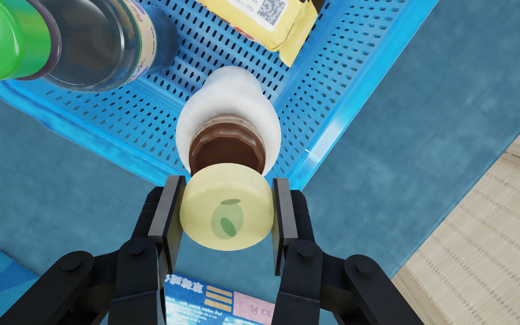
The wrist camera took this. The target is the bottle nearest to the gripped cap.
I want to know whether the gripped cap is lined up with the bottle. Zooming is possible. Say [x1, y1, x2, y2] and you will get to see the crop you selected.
[140, 110, 340, 310]
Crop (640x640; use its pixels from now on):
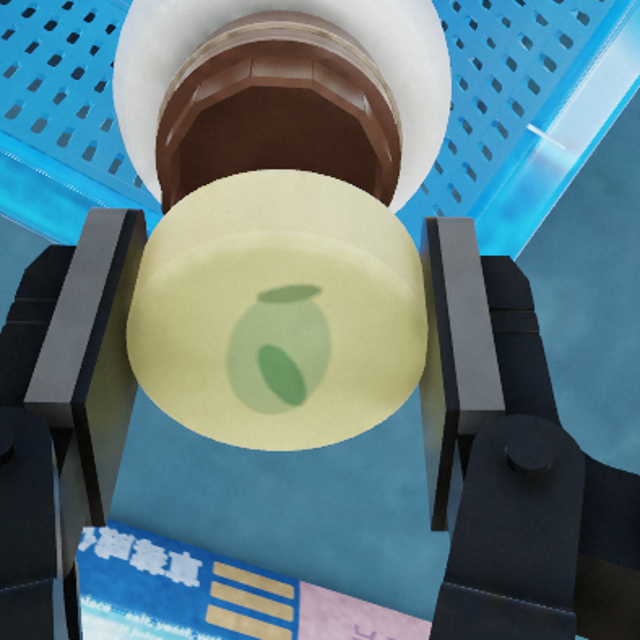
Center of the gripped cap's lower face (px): [283, 278]
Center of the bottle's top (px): [276, 188]
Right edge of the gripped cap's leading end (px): [421, 285]
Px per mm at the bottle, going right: 6.9
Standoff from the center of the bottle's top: 7.5 mm
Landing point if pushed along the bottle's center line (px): [284, 256]
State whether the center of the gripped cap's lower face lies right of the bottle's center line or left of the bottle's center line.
Right
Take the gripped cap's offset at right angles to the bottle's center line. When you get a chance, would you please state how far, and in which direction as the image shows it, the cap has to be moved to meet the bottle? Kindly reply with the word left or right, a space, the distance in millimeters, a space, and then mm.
left 1.8 mm
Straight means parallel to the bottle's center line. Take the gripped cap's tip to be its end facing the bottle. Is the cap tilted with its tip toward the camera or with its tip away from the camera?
It's tilted 16° with its tip toward the camera.
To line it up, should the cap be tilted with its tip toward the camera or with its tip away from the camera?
Tilt it 16° with its tip away from the camera.
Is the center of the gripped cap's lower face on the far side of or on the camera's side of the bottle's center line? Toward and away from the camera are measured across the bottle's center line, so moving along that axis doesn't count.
Far side
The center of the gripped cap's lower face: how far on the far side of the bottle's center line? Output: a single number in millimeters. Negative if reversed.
10.7
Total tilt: 16°
